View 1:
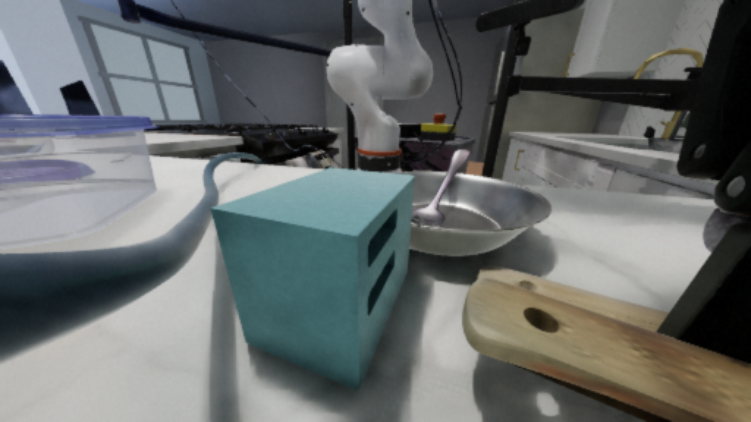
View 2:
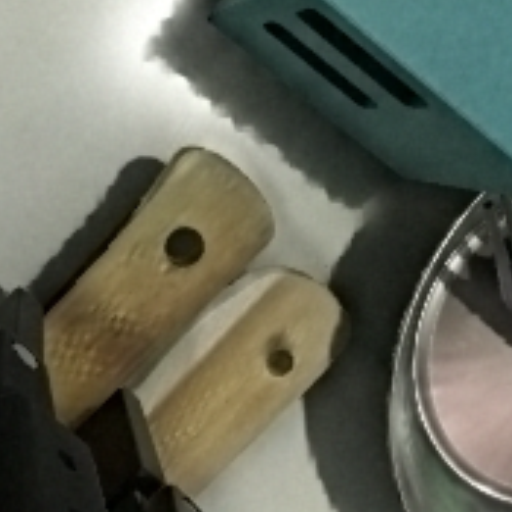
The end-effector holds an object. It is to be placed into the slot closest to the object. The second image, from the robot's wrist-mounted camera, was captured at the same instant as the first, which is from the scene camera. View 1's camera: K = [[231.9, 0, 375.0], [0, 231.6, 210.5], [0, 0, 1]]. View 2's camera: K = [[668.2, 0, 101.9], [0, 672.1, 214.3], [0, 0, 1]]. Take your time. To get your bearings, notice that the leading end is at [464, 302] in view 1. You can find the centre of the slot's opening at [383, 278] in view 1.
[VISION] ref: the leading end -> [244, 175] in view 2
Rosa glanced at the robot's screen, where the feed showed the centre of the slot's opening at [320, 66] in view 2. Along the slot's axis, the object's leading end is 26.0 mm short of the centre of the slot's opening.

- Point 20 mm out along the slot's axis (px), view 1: [444, 293]
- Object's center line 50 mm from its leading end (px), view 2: [78, 346]
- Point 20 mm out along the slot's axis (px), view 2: [261, 148]
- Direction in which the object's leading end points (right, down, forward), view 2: [0.69, -0.72, -0.08]
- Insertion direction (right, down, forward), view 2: [0.58, -0.81, -0.05]
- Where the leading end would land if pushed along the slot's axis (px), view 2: [319, 70]
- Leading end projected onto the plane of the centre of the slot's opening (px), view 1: [384, 282]
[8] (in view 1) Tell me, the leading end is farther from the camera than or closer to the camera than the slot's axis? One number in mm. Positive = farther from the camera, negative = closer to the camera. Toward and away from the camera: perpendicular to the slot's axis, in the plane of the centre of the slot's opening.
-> 2
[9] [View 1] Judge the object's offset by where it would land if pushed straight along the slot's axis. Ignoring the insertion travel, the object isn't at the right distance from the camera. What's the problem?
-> It's too far from the camera.
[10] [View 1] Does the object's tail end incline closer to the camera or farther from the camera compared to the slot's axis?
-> Closer
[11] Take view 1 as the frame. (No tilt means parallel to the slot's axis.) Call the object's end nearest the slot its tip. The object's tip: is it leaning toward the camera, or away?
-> away
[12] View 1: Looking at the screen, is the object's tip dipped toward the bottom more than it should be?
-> No
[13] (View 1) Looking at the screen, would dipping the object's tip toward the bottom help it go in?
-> Yes
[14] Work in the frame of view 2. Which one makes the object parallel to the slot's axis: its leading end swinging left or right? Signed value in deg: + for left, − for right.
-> 8
